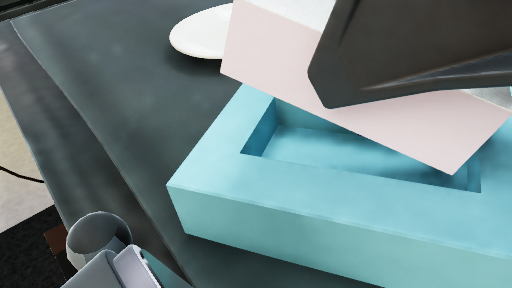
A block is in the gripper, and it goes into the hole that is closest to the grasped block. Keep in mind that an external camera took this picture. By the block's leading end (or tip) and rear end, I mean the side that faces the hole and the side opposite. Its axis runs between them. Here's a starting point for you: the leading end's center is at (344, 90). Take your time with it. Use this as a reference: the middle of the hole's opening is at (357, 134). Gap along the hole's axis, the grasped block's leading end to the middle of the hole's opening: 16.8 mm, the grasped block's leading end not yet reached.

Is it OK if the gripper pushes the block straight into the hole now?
Not yet. Tilt the block's rear end 22 degrees left and 3 degrees farther from the camera, pivoting on its leading end. Shift the block 4.4 mm right and 0.8 mm closer to the camera. Then slide it straight in.
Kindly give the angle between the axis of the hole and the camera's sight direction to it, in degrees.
51 degrees
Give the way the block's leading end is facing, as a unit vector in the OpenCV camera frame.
[-0.22, 0.66, 0.72]
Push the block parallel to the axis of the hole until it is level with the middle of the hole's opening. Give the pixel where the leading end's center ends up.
(343, 132)
